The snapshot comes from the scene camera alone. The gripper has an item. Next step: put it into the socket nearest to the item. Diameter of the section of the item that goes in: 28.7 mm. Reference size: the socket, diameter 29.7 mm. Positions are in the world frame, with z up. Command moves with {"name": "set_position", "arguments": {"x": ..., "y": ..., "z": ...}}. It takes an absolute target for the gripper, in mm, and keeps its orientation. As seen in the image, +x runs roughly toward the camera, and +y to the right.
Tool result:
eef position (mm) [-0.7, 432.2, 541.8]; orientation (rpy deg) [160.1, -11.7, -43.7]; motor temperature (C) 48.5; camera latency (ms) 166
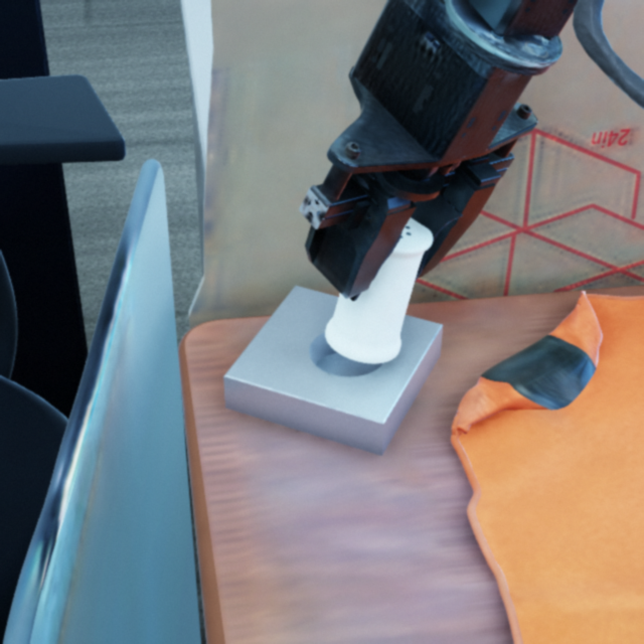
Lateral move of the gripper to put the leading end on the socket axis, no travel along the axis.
{"name": "set_position", "arguments": {"x": -4.3, "y": 427.1, "z": 541.8}}
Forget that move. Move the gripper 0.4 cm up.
{"name": "set_position", "arguments": {"x": -0.7, "y": 432.2, "z": 545.8}}
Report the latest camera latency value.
166 ms
